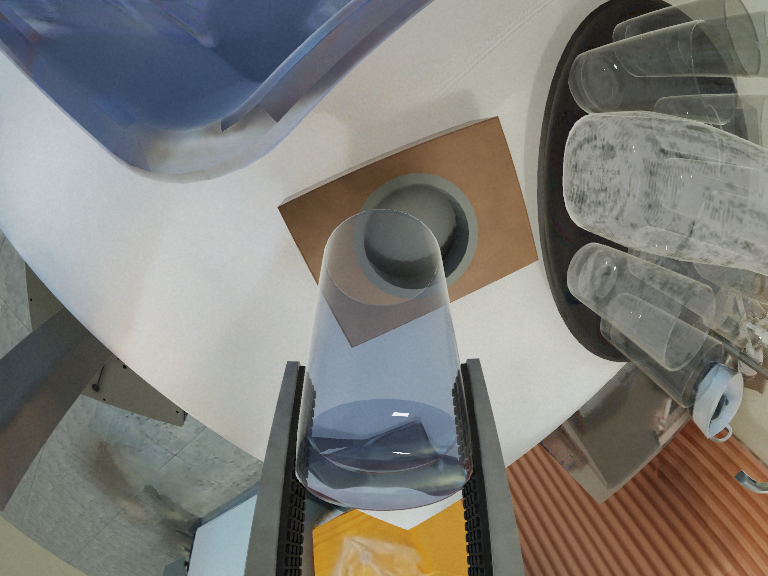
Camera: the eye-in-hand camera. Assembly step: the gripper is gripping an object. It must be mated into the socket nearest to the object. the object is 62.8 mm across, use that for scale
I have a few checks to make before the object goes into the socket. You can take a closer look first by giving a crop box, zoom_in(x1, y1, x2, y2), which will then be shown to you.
zoom_in(110, 60, 540, 490)
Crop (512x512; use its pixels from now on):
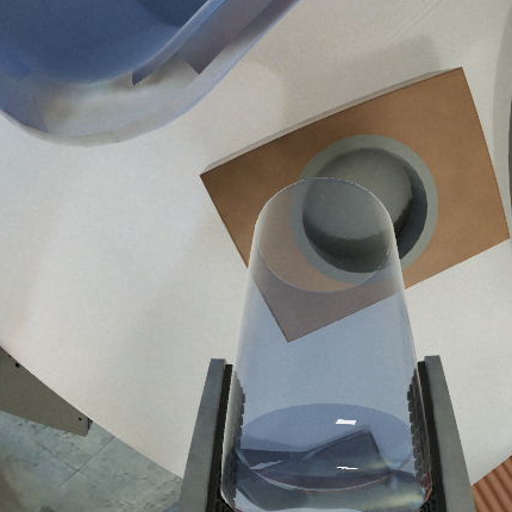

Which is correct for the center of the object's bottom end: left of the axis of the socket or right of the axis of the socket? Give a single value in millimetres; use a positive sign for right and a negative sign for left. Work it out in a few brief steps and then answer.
Leading end at [324, 239], socket at [367, 212]
Gap along the axis ≈ 14.9 mm
Pushed straight in, it lands at [319, 230]
Its miss has a component of 48.0 px left
Scale that way ≈ 2.01 px/mm
Offset = 48.0 / 2.01 = 23.9 mm
Answer: -23.9

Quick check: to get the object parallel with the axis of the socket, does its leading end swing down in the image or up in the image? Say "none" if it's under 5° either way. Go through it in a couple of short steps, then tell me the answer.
Leading end at [324, 239]
50 mm back along its center line: [324, 315]
If it were straight, that would be at [348, 282]
The difference has a component of 34.4 px down in the image
At about 2.59 px/mm, that's 34.4 / 2.59 = 13.3 mm
Its rear end leans asin(13.3 / 50) = 15° that way, so its leading end points up in the image
Answer: Down

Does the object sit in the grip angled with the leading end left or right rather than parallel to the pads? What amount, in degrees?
0°

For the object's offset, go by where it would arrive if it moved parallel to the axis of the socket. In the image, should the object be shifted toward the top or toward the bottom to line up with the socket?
Toward the top

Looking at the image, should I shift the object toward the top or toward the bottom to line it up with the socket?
Shift it toward the top of the image.

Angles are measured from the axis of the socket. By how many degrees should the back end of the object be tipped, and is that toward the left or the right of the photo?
9°, toward the right.
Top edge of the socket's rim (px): [368, 147]
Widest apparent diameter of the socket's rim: 129 px
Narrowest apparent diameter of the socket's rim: 121 px
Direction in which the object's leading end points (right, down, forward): [-0.01, -0.60, 0.80]
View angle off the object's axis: 33°
